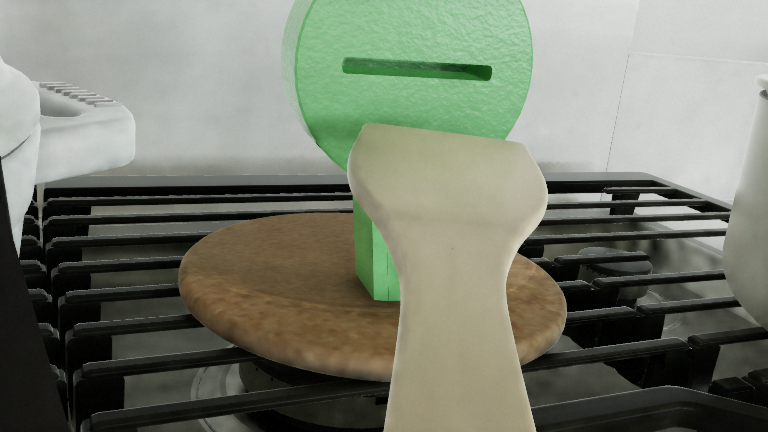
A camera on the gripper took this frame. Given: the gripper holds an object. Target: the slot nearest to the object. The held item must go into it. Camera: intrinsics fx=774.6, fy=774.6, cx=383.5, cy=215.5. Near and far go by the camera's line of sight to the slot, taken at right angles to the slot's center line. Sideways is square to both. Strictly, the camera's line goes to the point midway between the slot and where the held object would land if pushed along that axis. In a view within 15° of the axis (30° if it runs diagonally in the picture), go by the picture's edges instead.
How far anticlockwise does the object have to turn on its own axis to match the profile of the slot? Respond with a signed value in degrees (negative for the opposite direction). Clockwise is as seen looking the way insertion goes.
1

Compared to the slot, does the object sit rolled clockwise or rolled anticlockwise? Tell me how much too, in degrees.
clockwise, 1 degree

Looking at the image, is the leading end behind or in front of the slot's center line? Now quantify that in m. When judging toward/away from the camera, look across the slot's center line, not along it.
behind, 0.0077 m

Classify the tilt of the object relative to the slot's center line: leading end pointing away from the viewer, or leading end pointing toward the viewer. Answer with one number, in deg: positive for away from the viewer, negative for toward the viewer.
17

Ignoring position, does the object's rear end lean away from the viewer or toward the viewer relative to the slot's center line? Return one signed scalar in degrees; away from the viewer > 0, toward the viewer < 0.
-17

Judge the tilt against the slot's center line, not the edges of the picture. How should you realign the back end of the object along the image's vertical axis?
Tilt it up

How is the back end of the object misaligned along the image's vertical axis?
Tilted down

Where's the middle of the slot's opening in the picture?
x=419, y=69

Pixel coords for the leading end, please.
x=444, y=134

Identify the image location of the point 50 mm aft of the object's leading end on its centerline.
x=446, y=175

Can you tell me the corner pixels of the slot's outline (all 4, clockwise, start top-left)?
x=342, y=56, x=493, y=65, x=490, y=81, x=341, y=73

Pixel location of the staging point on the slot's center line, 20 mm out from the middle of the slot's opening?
x=437, y=76

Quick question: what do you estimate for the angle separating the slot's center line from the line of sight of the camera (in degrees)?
21 degrees

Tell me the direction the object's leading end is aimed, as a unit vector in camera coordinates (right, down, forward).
[0.06, -0.35, 0.94]

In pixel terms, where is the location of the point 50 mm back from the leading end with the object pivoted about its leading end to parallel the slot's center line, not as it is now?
x=502, y=169

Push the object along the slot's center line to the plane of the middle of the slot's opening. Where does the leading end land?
x=415, y=117
